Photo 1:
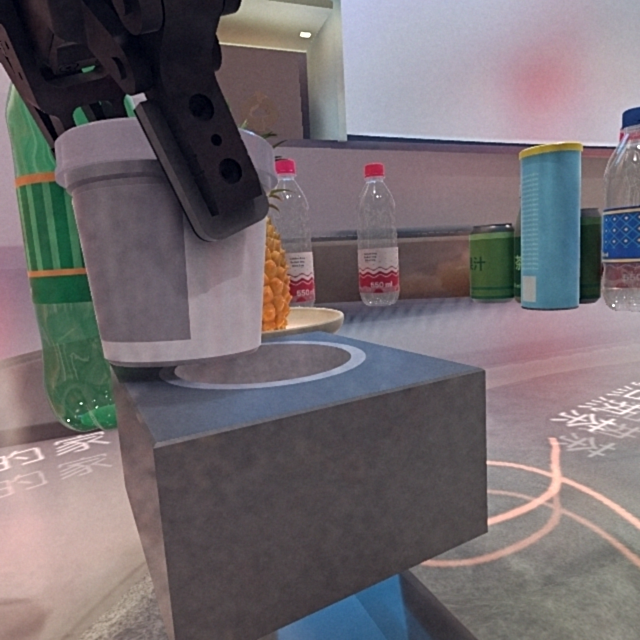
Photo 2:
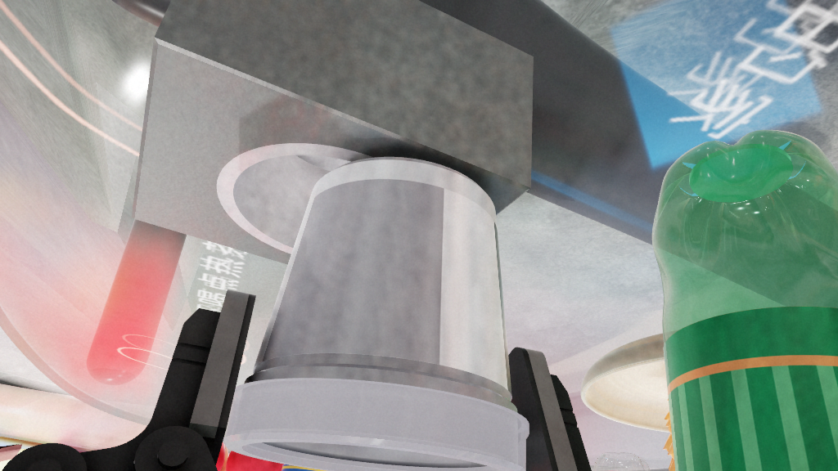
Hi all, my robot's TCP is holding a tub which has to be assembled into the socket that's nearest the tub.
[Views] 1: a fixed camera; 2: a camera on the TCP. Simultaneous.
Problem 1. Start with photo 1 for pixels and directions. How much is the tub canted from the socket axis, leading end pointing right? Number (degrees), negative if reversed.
-1
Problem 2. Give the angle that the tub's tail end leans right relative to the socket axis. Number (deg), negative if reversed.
1
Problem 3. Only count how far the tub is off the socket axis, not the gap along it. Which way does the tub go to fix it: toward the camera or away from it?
Toward the camera, 7.5 mm.
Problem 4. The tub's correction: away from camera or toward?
Toward the camera.
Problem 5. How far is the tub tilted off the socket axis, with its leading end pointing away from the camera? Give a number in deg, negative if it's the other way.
-3
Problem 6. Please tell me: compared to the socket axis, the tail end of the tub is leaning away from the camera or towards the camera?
Away
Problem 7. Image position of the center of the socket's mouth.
[264, 360]
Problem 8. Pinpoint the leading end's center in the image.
[186, 353]
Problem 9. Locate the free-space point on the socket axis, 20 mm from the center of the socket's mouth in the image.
[260, 302]
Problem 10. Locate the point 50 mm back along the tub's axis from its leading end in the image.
[175, 208]
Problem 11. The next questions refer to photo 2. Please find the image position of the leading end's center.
[403, 206]
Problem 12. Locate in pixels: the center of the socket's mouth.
[331, 214]
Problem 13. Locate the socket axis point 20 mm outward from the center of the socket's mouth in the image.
[319, 272]
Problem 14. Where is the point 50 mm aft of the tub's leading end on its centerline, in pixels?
[383, 382]
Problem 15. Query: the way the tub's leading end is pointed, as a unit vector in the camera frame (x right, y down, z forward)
[0.09, -0.89, 0.45]
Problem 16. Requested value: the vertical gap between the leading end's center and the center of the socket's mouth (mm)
3.6 mm
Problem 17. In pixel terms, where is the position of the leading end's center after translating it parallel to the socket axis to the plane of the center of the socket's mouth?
[405, 196]
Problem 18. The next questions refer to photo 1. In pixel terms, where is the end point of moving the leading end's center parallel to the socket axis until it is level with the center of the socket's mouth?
[187, 363]
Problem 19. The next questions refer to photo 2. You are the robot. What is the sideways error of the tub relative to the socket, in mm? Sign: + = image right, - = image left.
+20.6 mm
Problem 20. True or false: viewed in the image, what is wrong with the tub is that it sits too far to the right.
True
